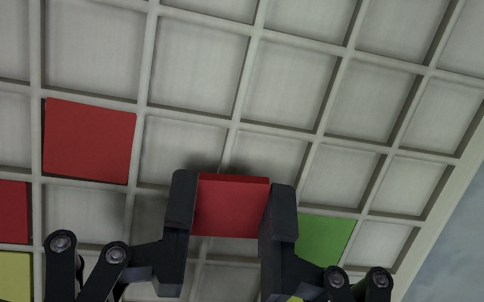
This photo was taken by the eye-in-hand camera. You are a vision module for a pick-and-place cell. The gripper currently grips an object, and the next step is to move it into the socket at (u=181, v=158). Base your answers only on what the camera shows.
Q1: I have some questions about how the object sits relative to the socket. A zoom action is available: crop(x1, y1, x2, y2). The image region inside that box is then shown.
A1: crop(100, 32, 370, 302)
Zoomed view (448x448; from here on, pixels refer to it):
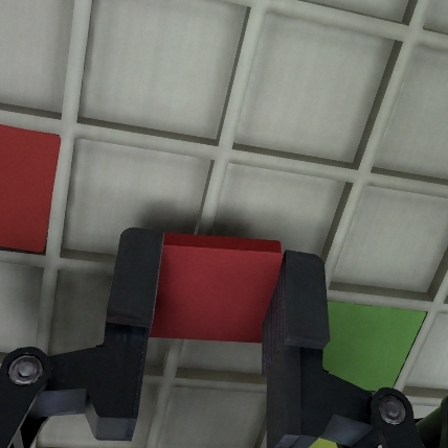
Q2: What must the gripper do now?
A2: Swing the object's rear end 6.5° right and 9.4° to the near side, pivoting on its leading end. Roll it 7.6° clockwise, as seen from its rear end. Shift the object 13.3 mm left and 14.7 mm to the near side. Then push it straight in.
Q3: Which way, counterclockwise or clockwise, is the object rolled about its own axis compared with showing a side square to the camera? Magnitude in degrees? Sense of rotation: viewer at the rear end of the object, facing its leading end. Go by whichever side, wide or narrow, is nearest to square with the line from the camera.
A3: clockwise, 4.5°
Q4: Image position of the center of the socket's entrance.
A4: [135, 209]
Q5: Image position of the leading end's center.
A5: [209, 284]
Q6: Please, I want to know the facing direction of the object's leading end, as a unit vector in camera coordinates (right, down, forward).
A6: [-0.03, -0.60, 0.80]
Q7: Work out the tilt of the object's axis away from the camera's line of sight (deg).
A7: 45.3°
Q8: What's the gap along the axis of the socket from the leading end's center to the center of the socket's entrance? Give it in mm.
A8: 7.0 mm
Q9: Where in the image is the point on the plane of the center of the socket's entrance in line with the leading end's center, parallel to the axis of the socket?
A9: [205, 264]
